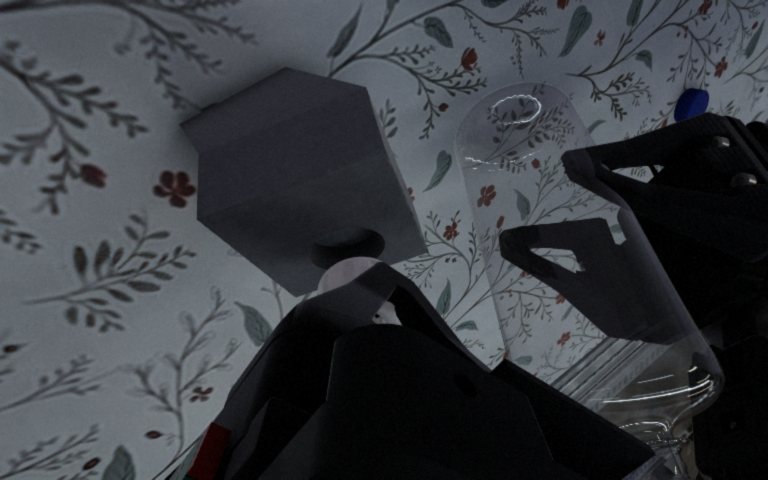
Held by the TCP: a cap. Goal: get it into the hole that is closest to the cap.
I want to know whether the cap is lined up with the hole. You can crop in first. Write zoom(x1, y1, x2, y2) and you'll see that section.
zoom(240, 180, 440, 380)
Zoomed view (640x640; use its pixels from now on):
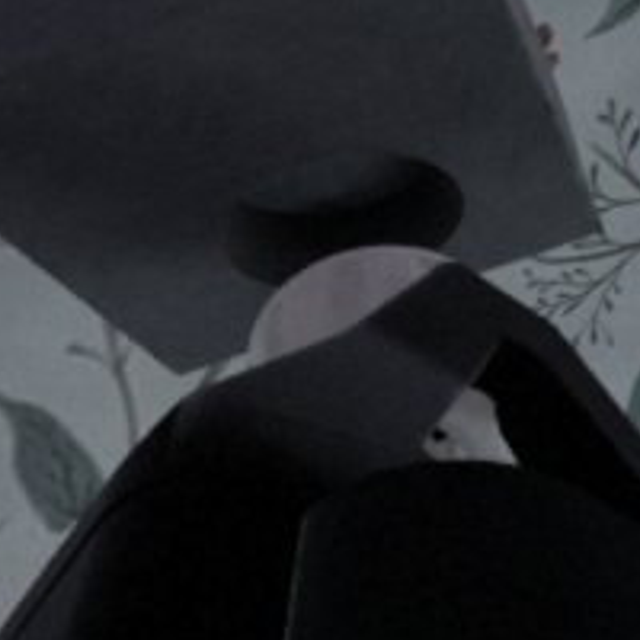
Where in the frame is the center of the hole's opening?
[344, 226]
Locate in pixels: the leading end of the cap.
[380, 354]
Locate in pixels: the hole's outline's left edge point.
[222, 251]
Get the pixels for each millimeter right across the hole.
8.5
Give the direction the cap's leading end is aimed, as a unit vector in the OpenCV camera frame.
[-0.15, -0.52, 0.84]
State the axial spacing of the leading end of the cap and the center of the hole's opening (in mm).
19.5
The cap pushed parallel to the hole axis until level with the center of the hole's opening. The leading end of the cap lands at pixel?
[349, 205]
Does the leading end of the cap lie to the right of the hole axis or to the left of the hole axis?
right
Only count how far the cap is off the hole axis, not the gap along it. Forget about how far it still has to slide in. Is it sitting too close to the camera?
Yes
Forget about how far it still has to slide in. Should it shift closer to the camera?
No
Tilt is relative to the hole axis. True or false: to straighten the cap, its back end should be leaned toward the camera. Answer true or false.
false
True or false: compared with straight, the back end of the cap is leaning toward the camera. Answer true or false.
true
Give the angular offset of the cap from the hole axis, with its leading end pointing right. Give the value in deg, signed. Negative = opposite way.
2
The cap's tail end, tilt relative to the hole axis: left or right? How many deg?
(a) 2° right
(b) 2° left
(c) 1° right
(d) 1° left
b
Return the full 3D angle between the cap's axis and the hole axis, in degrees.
25
